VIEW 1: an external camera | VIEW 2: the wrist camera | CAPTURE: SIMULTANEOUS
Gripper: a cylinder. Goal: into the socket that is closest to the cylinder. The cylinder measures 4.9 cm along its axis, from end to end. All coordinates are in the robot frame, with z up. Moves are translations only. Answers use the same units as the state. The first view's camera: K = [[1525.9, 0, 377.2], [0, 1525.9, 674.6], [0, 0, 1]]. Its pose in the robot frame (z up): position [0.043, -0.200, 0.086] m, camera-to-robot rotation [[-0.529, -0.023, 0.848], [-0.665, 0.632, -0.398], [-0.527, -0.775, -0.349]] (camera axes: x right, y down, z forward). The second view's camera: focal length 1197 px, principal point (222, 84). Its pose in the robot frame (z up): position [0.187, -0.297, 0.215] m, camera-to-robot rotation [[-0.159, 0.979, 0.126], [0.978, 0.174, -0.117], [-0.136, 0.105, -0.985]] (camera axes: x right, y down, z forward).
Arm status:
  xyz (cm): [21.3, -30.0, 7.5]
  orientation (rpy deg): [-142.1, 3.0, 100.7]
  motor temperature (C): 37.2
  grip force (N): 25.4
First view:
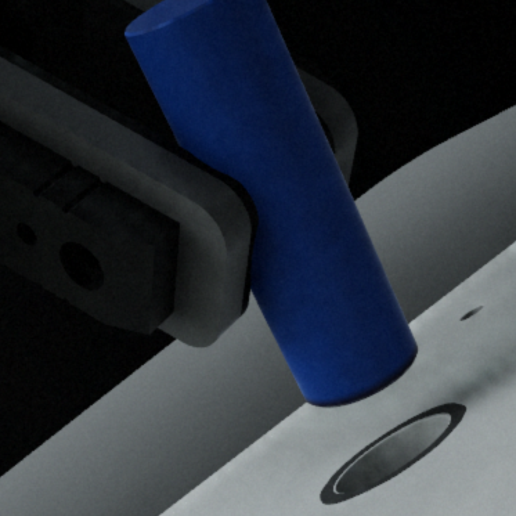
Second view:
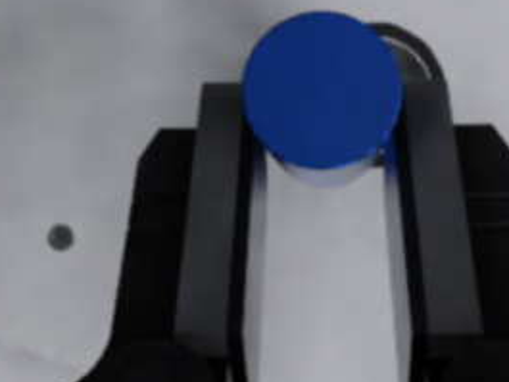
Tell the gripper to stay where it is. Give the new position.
[21.3, -30.0, 7.5]
